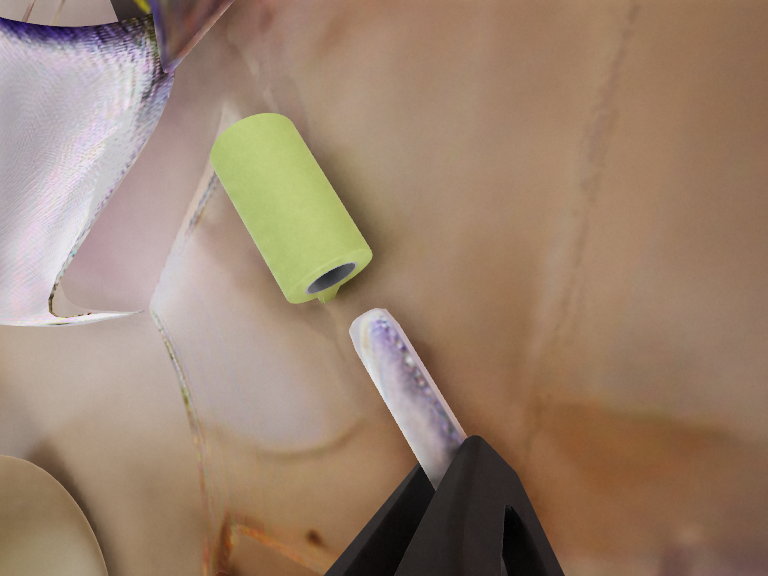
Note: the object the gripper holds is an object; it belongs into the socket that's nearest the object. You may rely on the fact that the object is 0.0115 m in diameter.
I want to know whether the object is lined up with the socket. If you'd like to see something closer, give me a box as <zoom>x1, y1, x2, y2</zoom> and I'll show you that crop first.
<zoom>160, 200, 470, 510</zoom>
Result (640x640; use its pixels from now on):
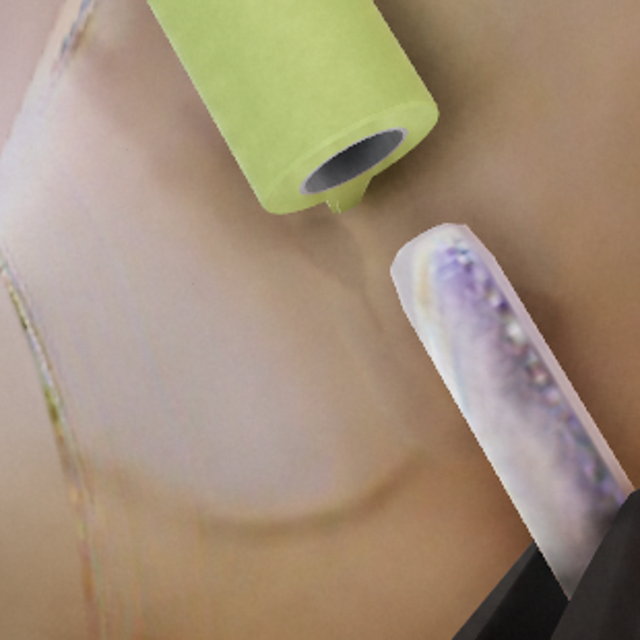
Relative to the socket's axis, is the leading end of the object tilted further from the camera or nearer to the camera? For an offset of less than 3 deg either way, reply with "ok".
Further
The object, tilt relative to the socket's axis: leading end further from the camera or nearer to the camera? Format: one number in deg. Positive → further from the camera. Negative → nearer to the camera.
4
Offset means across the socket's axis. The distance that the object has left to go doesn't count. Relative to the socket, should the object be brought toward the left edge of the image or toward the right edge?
It should be brought toward the left edge.
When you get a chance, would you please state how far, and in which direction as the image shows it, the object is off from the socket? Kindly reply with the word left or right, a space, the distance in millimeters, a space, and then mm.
right 2.3 mm
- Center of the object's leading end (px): (423, 239)
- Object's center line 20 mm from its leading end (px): (516, 397)
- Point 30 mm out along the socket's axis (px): (486, 384)
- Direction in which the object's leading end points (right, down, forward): [-0.51, -0.83, 0.24]
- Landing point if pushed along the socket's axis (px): (368, 146)
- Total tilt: 4 deg
